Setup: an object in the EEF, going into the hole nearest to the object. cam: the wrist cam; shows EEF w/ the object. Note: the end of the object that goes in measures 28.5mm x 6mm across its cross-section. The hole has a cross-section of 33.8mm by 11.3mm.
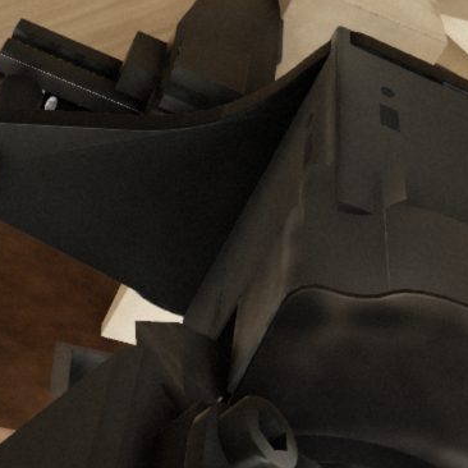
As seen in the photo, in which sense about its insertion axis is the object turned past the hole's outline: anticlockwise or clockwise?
clockwise

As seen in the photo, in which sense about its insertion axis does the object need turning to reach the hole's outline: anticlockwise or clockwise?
anticlockwise

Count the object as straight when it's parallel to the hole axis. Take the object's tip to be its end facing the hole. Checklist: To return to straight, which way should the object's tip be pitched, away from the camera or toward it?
The tip should be pitched 3.3° away from the camera.

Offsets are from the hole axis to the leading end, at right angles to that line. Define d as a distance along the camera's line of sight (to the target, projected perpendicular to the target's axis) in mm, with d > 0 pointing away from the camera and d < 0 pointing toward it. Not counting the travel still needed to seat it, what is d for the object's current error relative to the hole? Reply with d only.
-2.9

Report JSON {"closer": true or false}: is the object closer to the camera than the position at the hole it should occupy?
{"closer": true}

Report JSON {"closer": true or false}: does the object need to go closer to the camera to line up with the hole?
{"closer": false}
